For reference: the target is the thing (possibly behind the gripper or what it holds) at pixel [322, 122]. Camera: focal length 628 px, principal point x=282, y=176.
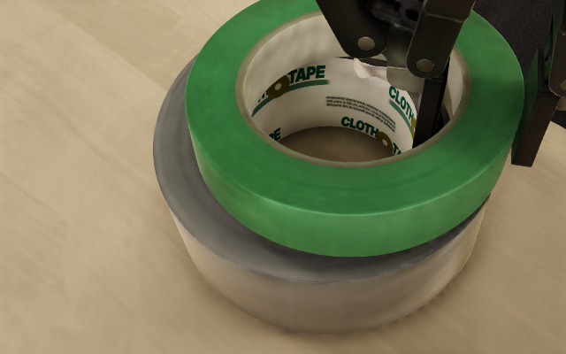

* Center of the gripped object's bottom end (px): x=348, y=124
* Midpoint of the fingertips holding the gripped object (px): x=473, y=138
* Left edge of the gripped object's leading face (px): x=195, y=127
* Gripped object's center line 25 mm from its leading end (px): x=349, y=77
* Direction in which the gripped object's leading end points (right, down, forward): [0.06, 0.60, 0.80]
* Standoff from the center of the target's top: 8.1 mm
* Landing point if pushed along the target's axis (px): x=348, y=137

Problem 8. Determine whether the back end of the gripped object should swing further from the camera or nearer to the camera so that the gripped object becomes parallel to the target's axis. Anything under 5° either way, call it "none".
none

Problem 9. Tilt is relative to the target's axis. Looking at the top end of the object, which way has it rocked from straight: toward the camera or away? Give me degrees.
Away from the camera, 3°

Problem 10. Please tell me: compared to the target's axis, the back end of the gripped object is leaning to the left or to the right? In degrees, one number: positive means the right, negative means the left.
1

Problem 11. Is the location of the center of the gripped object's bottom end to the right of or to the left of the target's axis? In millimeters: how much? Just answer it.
Right, 9.8 mm

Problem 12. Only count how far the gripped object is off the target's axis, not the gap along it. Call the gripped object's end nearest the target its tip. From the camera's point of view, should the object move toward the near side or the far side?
Toward the far side.

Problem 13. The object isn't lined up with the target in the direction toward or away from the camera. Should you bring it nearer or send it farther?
Farther
